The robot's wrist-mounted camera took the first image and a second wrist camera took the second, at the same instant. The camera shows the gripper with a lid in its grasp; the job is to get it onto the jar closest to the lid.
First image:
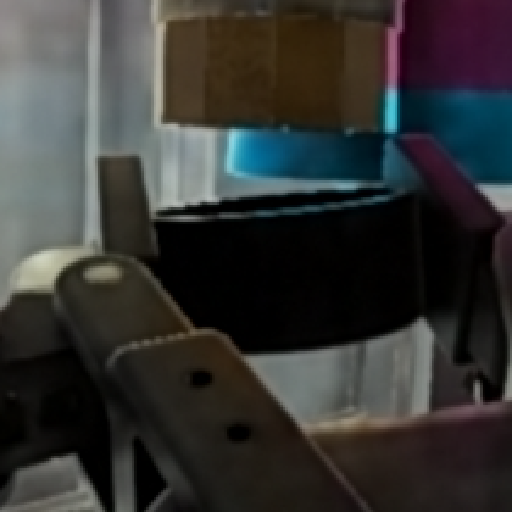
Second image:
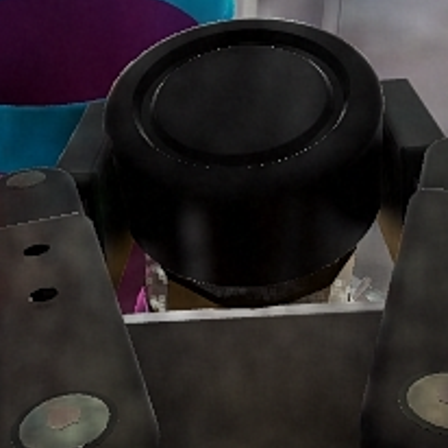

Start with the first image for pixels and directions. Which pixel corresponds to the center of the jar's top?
(275, 130)
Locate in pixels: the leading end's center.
(276, 202)
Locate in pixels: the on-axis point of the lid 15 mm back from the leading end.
(284, 298)
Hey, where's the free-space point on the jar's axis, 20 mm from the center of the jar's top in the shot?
(270, 258)
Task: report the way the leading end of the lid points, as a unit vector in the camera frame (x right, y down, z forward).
[-0.09, -0.99, 0.04]
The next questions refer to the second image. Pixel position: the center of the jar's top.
(249, 222)
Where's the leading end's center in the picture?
(251, 185)
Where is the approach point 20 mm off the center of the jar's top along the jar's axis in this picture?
(254, 135)
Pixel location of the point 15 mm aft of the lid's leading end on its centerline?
(243, 117)
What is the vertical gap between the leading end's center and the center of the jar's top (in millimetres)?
11.0 mm
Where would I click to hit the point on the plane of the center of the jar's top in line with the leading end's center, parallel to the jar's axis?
(249, 231)
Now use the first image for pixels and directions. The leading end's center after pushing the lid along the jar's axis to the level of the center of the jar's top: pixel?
(279, 130)
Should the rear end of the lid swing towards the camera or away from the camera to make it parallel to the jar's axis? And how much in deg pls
0 deg
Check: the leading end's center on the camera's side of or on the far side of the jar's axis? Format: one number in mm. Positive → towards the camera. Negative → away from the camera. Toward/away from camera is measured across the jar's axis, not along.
2.1
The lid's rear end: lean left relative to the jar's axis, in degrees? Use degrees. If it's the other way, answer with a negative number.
-7
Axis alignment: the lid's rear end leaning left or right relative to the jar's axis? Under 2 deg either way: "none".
right
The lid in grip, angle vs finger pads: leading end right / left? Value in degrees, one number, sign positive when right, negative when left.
-2
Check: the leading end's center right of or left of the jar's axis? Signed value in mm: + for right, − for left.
0.5
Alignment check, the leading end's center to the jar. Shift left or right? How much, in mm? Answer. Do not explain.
left, 0.5 mm
